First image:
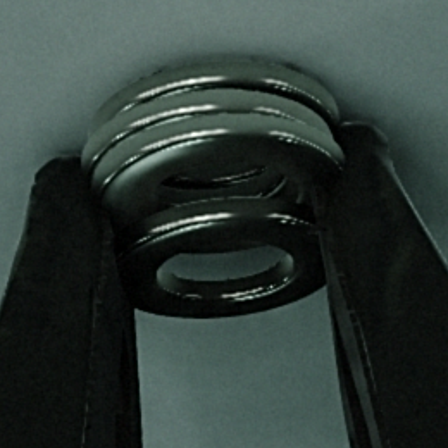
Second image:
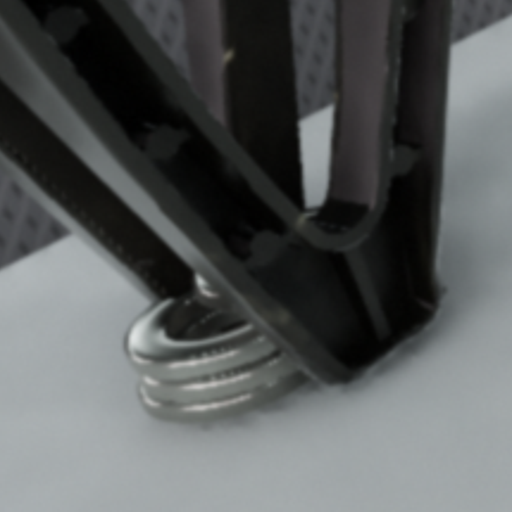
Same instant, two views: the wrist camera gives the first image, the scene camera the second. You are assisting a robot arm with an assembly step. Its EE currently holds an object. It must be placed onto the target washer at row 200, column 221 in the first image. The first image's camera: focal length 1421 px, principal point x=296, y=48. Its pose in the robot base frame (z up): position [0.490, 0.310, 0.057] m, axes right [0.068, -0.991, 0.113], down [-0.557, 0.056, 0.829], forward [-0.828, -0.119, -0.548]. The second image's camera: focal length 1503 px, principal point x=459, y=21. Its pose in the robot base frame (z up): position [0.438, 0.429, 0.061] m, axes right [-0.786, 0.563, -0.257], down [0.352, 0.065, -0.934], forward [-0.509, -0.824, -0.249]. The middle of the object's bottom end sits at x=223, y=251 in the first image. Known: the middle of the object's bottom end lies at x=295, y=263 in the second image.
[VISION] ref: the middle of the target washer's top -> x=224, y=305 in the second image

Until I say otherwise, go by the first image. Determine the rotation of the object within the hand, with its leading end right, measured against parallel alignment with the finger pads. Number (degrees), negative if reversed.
0

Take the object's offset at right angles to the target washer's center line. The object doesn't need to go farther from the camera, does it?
No, it doesn't.

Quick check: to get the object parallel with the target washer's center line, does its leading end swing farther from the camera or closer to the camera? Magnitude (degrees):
Farther, 1°
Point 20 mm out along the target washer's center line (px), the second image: x=158, y=108
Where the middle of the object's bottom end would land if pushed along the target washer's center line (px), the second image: x=296, y=267
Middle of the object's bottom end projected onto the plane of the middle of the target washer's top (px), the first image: x=223, y=247
